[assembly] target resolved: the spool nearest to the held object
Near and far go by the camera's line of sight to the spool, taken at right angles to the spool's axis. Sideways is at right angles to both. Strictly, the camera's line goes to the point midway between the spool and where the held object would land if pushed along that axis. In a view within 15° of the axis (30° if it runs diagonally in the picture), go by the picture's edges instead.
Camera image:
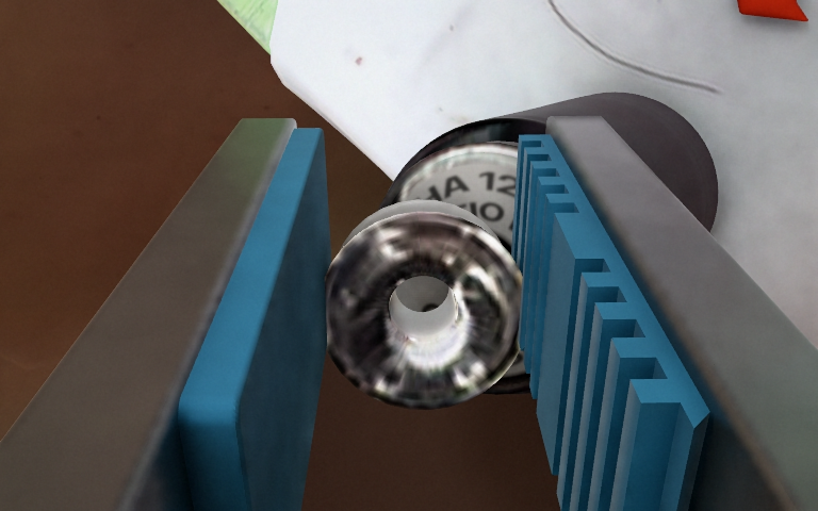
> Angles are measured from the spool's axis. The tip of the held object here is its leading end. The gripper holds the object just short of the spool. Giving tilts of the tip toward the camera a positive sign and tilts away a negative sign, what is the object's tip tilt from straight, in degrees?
-16°

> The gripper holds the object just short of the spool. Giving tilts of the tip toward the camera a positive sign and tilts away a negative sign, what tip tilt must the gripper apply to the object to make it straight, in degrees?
+16°

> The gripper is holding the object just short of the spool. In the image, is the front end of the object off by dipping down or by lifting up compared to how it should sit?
up

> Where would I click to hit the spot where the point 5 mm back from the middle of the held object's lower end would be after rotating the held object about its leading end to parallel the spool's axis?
x=405, y=295

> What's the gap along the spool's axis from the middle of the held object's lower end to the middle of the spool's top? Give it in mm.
8 mm

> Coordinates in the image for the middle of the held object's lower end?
x=422, y=286

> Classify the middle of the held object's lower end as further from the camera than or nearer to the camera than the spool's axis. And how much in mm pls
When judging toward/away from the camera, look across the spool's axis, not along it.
Further, 4 mm

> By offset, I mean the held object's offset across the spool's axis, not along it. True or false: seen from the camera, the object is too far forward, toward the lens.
False

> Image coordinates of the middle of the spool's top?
x=481, y=271

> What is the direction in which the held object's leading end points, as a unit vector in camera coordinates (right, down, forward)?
[0.00, -0.27, 0.96]

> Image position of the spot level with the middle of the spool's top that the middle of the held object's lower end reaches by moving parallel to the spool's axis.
x=444, y=274

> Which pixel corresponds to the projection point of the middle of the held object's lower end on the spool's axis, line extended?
x=461, y=284
